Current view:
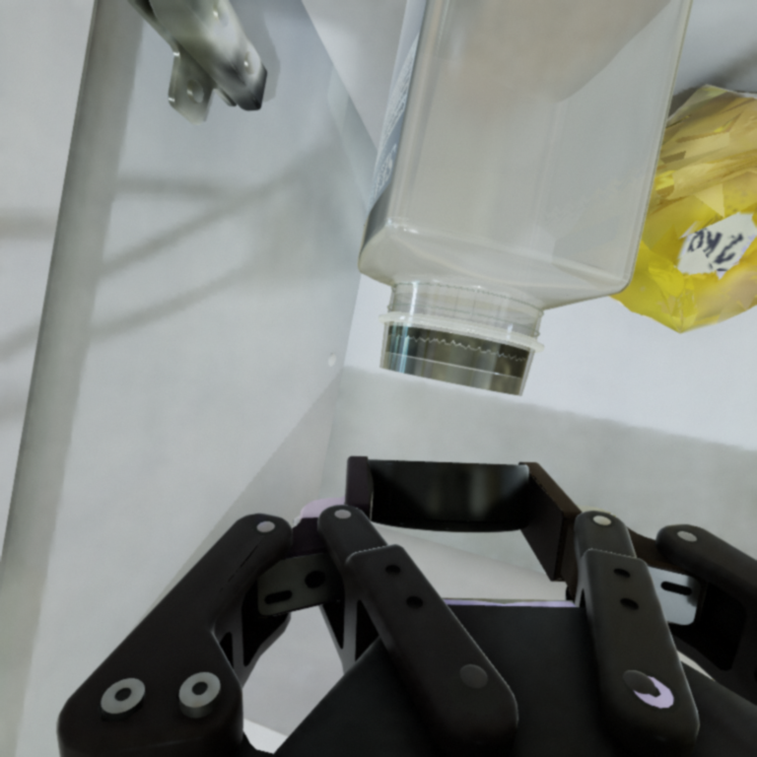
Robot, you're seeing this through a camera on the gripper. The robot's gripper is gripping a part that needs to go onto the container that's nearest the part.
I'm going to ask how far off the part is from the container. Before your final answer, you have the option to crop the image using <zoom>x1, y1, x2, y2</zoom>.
<zoom>310, 330, 580, 600</zoom>
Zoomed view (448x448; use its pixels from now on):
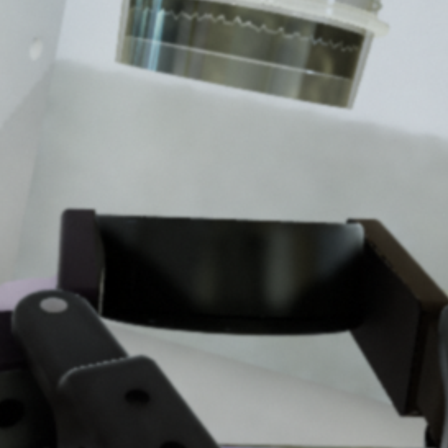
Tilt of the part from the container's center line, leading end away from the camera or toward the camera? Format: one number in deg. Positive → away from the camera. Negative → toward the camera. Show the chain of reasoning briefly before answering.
Leading end at (223, 218)
10 mm back along its center line: (223, 268)
If it were straight, that would be at (214, 265)
The difference has a component of 2.2 px toward the camera
At about 1.21 px/mm, that's 2.2 / 1.21 = 1.8 mm
Its back end leans asin(1.8 / 10) = 10° that way, so its leading end points away from the camera
So: 10
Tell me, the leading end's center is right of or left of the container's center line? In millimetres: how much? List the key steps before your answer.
Leading end at (223, 218), container at (230, 84)
Gap along the axis ≈ 27.5 mm
Pushed straight on, it lands at (250, 88)
Its miss has a component of 19.8 px right
Scale that way ≈ 4.95 px/mm
Offset = 19.8 / 4.95 = 4.0 mm
So: right, 4.0 mm
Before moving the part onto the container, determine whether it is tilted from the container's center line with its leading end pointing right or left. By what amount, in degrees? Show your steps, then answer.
Leading end at (223, 218)
10 mm back along its center line: (223, 268)
If it were straight, that would be at (214, 265)
The difference has a component of 9.2 px right
At about 4.96 px/mm, that's 9.2 / 4.96 = 1.9 mm
Its back end leans asin(1.9 / 10) = 11° that way, so its leading end points left
So: left, 11 deg
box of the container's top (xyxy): [114, 61, 352, 109]
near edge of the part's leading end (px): (219, 218)
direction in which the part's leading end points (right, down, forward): [0.04, -0.98, 0.17]
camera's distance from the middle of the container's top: 16.3 cm
